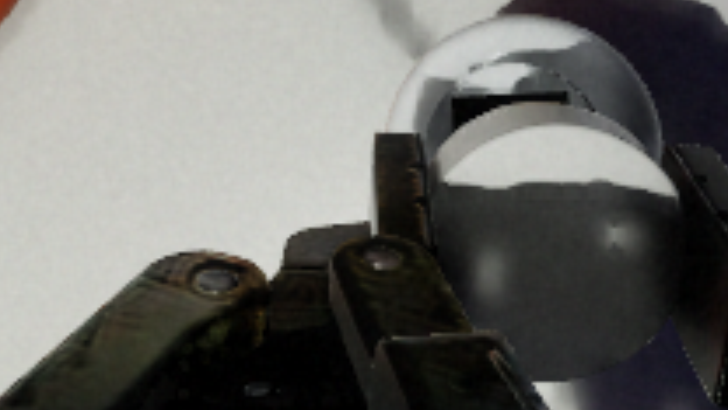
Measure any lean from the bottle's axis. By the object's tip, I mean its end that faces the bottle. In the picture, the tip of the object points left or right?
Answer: left
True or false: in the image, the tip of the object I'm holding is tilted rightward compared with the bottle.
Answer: False
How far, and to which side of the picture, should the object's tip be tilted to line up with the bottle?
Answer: 11° to the right
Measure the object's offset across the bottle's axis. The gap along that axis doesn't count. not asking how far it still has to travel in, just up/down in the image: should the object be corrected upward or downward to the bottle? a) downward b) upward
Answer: b
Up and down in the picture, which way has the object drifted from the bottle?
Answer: Down
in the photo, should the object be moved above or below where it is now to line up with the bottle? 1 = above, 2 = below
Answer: 1
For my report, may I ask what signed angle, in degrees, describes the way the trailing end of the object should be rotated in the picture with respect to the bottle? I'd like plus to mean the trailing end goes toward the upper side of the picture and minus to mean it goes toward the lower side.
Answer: +18°
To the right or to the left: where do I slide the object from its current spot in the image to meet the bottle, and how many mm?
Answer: To the left, 5 mm
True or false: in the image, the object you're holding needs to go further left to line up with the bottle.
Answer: True
